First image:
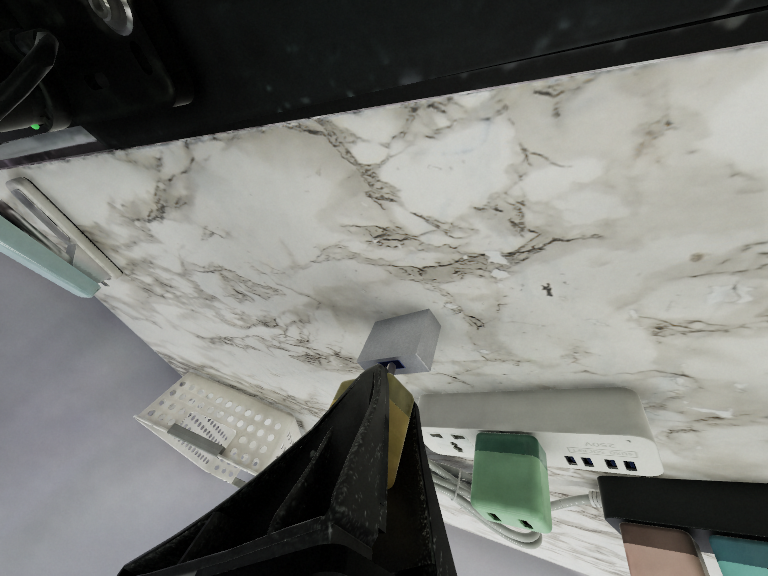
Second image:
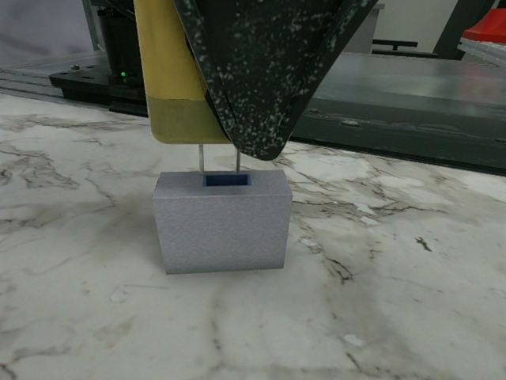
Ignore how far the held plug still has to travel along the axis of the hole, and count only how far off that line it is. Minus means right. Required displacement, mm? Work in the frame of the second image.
-3 mm

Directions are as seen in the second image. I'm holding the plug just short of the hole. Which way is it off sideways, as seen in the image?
Left.

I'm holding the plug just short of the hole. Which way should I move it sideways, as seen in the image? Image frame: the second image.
Right.

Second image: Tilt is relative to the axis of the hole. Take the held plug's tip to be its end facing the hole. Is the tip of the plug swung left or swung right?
It's swung left.

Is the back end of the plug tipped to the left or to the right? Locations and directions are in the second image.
right

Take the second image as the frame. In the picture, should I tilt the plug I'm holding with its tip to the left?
No

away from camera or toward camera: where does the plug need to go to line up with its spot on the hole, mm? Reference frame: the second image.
toward camera, 2 mm

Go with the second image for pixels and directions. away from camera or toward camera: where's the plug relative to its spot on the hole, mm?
away from camera, 2 mm

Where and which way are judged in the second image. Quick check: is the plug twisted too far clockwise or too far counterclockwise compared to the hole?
counterclockwise

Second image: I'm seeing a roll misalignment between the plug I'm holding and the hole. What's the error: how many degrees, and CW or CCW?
4° CCW

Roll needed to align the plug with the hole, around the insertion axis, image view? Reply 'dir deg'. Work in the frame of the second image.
cw 4
